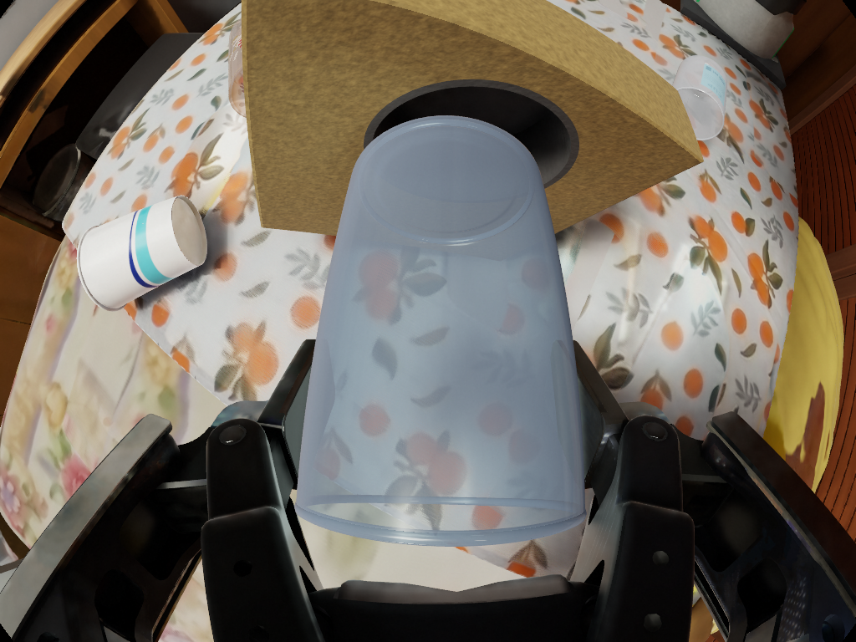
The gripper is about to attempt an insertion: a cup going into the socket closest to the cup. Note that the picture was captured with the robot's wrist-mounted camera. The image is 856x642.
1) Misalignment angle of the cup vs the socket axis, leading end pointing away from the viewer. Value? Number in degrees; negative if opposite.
+15
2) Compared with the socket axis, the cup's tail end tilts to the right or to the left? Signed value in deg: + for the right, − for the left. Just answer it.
+1
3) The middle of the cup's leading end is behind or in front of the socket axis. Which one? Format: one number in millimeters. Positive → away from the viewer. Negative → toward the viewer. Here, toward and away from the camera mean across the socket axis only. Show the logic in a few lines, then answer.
Leading end at [446, 188], socket at [471, 155]
Gap along the axis ≈ 12.0 mm
Pushed straight in, it lands at [446, 159]
Its miss has a component of 3.9 px away from the viewer
Scale that way ≈ 1.6 px/mm
Offset = 3.9 / 1.6 = 2.4 mm
Answer: +2.4
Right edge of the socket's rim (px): [567, 160]
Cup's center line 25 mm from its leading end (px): [446, 249]
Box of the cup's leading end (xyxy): [353, 112, 539, 242]
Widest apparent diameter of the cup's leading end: 185 px
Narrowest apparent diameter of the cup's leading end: 129 px
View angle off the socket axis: 55 deg
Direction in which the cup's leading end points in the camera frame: [0.03, -0.92, 0.39]
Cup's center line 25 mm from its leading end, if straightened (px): [445, 258]
